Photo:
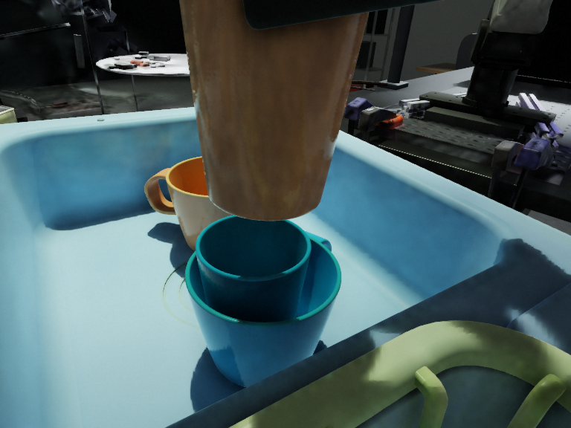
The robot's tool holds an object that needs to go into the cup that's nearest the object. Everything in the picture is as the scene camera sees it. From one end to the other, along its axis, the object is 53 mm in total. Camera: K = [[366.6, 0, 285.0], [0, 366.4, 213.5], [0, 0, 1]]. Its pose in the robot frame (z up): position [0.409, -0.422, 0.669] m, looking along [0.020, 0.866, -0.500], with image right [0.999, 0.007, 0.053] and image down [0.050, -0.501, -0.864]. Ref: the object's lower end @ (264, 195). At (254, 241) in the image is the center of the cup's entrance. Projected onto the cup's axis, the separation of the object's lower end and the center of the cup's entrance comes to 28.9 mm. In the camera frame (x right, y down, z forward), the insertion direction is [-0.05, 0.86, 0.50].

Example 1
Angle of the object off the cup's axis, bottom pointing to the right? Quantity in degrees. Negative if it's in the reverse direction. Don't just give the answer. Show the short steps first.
Bottom at (264, 195)
30 mm back along its center line: (271, 78)
If it were straight, that would be at (268, 78)
The difference has a component of 3.2 px to the right
At about 4.34 px/mm, that's 3.2 / 4.34 = 0.7 mm
Its rear end leans asin(0.7 / 30) = 1° that way, so its bottom points to the left
Answer: -1

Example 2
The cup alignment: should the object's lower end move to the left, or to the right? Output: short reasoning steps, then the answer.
Bottom at (264, 195), cup at (254, 241)
Gap along the axis ≈ 28.9 mm
Pushed straight in, it lands at (262, 278)
Its miss has a component of 9.1 px to the right
Scale that way ≈ 3.01 px/mm
Offset = 9.1 / 3.01 = 3.0 mm
Answer: Left

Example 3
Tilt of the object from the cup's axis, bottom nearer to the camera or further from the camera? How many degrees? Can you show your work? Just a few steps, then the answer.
If it were straight, the object would be seen about 63° from end-on
It's seen about 65° from end-on
Its rear end leans 65 - 63 = 2° further from the camera, so its bottom points nearer to the camera
Answer: 2° nearer

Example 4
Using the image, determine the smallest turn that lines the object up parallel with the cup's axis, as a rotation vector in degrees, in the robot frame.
[2, -1, 0]

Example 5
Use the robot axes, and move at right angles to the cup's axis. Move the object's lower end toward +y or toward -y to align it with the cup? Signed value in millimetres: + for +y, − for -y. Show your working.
Move to the right ≈ -3.0 mm, along [1.00, 0.06, 0.00]
Move further from the camera ≈ 19.9 mm, along [-0.06, 1.00, 0.00]
y: -3.0 × 0.06 + 19.9 × 1.0 = 19.7 mm
Answer: 19.7

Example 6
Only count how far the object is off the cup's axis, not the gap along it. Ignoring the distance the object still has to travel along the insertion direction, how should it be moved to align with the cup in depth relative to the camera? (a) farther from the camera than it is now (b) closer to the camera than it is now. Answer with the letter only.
a

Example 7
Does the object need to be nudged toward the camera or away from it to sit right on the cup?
Away from it

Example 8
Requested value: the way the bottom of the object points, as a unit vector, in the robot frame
[-0.02, -0.04, -1.00]
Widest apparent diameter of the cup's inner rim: 107 px
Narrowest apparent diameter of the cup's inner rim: 61 px
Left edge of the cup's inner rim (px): (199, 240)
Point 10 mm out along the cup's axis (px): (254, 217)
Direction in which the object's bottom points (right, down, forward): [-0.08, 0.88, 0.47]
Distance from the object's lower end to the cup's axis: 20.1 mm
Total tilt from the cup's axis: 2°
